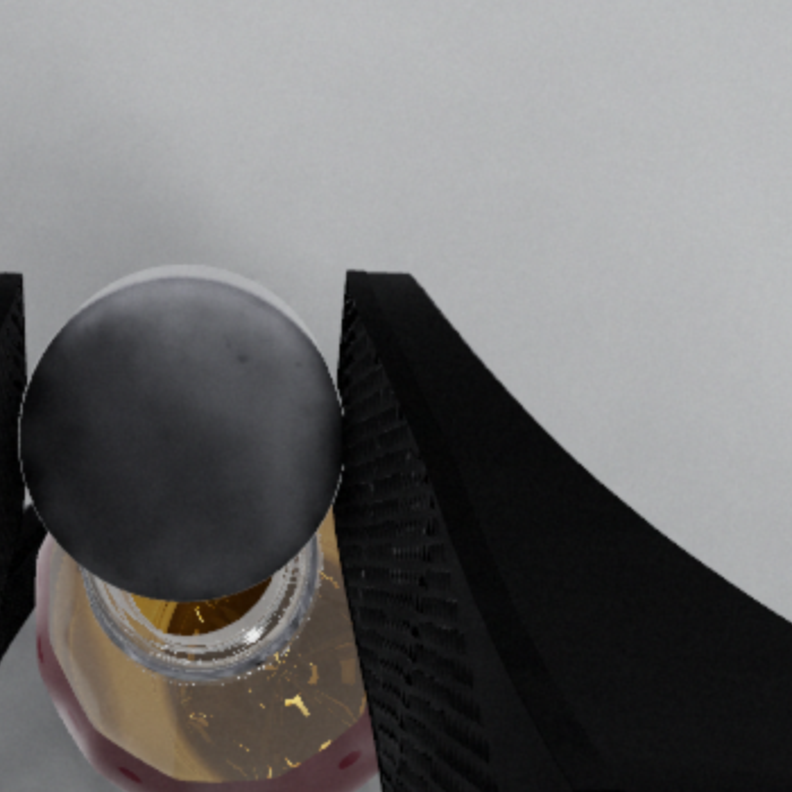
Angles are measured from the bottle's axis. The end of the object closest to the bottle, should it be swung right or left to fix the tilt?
It should be swung right.

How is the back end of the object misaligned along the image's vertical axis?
Tilted down

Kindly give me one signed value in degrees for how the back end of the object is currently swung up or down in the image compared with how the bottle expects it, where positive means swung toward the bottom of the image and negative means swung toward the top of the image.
+26°

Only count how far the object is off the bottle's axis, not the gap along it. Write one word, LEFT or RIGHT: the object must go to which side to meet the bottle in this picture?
LEFT

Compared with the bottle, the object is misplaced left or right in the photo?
Right

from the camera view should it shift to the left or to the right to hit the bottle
to the left

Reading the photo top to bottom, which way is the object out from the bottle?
Toward the top

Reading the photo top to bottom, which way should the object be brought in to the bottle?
Toward the bottom

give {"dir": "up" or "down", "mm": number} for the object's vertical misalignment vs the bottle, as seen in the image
{"dir": "up", "mm": 7.4}
